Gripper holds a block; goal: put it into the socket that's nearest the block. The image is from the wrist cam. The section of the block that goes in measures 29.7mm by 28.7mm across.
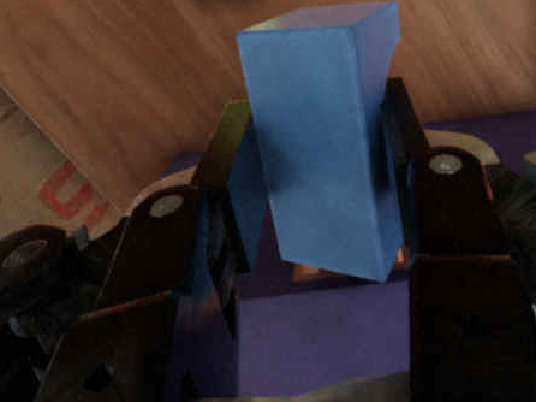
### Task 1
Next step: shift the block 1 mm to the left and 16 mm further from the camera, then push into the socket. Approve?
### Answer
No. Turn the block 25° anticlockwise, as seen from its rear end. Then make that move, and push it straight in.
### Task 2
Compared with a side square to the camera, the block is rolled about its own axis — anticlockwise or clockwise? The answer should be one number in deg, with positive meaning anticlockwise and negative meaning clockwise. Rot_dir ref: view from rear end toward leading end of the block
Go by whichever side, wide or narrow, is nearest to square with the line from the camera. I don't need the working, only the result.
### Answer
-29
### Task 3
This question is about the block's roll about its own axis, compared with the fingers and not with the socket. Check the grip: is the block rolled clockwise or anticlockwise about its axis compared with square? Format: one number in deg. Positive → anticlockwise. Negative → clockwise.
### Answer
-26
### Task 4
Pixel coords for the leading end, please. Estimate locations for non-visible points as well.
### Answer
(353, 232)
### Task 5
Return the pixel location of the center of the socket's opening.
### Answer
(350, 232)
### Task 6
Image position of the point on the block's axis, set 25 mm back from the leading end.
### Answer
(341, 149)
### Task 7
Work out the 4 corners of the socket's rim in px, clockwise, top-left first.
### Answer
(308, 208), (391, 198), (403, 262), (300, 275)
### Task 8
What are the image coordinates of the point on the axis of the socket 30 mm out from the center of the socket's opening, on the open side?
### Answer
(337, 147)
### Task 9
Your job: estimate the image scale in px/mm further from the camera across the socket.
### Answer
2.1
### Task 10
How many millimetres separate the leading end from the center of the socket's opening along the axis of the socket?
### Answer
12 mm
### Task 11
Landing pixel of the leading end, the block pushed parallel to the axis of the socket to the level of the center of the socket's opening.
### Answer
(359, 270)
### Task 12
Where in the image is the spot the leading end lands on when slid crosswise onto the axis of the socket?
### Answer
(345, 198)
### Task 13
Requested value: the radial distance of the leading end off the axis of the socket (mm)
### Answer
16
